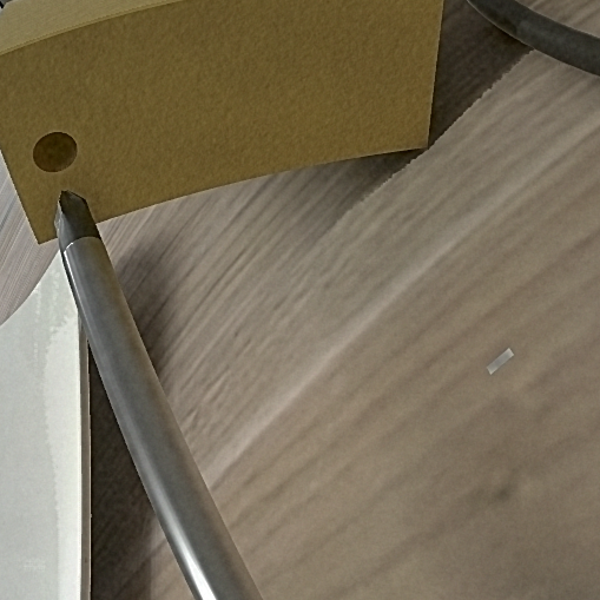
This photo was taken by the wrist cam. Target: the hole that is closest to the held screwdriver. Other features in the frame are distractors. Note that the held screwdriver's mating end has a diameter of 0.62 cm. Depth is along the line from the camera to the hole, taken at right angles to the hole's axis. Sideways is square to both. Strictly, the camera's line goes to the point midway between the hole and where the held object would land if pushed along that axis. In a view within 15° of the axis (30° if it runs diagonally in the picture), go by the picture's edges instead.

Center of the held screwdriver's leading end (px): (64, 192)
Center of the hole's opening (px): (55, 152)
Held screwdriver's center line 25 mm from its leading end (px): (101, 302)
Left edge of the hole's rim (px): (32, 153)
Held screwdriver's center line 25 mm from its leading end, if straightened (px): (63, 291)
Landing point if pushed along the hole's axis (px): (64, 177)

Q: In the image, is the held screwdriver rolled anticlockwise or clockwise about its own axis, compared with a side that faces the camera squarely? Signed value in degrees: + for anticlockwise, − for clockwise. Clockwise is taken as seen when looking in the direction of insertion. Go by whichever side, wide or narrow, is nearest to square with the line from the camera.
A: -24

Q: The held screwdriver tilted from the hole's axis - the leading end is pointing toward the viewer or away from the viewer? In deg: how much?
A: 7° toward

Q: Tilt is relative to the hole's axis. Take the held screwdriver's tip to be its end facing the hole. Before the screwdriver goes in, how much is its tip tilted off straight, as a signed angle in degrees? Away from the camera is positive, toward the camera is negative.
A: -7°

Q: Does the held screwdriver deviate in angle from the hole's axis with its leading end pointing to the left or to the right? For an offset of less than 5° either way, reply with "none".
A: Left

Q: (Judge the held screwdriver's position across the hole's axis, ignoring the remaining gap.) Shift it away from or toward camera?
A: Toward

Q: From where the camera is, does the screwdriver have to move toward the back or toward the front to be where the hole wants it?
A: front
